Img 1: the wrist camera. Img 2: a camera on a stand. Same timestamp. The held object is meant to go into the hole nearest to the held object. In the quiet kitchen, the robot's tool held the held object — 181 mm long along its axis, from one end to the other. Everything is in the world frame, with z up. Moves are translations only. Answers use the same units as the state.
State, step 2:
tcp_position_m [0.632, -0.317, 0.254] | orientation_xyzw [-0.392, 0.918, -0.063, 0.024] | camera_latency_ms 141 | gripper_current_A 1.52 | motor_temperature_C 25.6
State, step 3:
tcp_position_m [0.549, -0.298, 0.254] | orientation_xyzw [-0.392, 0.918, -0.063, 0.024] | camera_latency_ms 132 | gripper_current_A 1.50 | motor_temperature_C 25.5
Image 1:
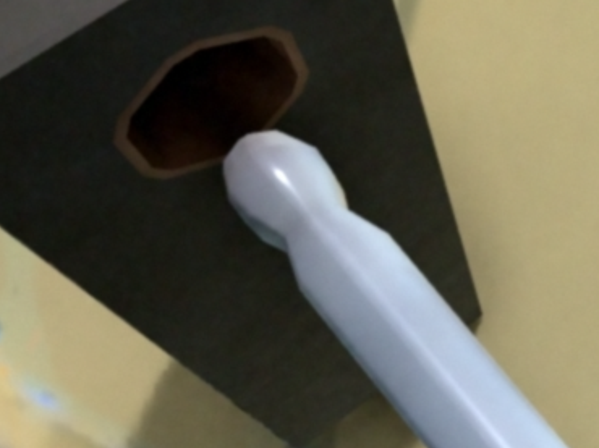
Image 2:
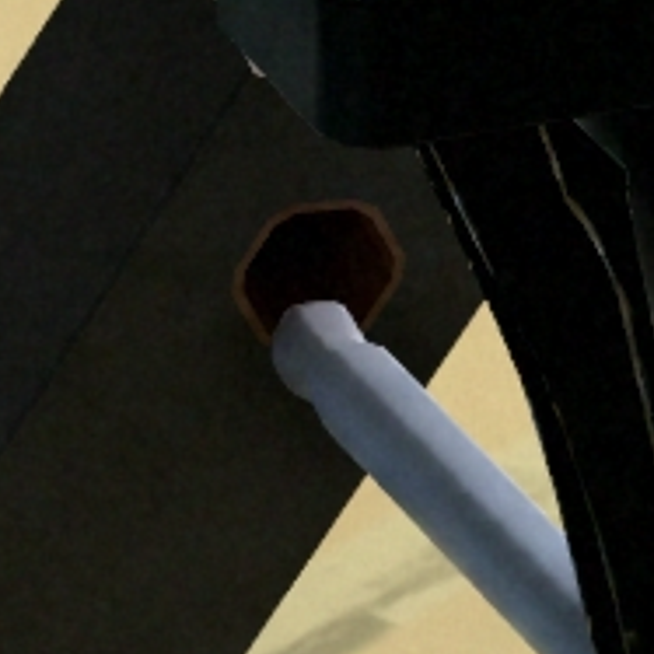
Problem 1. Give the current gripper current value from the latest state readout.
1.50 A
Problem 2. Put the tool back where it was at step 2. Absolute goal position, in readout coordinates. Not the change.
[0.632, -0.317, 0.254]
